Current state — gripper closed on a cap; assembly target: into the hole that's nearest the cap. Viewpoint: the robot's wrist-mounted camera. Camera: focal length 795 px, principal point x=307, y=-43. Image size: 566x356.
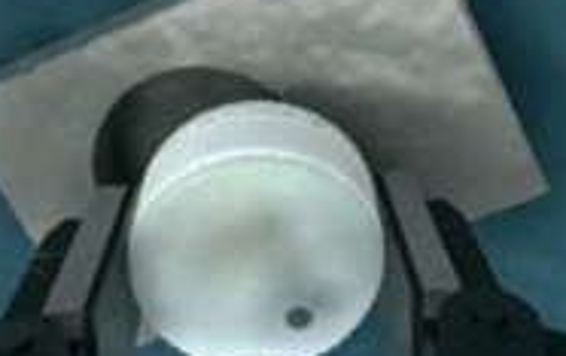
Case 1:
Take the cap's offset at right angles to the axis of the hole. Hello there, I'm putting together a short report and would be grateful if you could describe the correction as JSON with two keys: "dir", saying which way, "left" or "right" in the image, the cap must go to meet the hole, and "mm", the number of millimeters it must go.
{"dir": "left", "mm": 10.8}
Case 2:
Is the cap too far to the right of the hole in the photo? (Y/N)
Y
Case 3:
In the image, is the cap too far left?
No
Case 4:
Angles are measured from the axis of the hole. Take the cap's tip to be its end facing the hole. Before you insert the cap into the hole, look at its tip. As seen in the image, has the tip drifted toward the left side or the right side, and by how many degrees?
The left side, 6 degrees
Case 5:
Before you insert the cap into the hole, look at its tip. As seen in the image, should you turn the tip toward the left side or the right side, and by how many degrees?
The right side, 6 degrees
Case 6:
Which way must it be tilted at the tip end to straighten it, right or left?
right
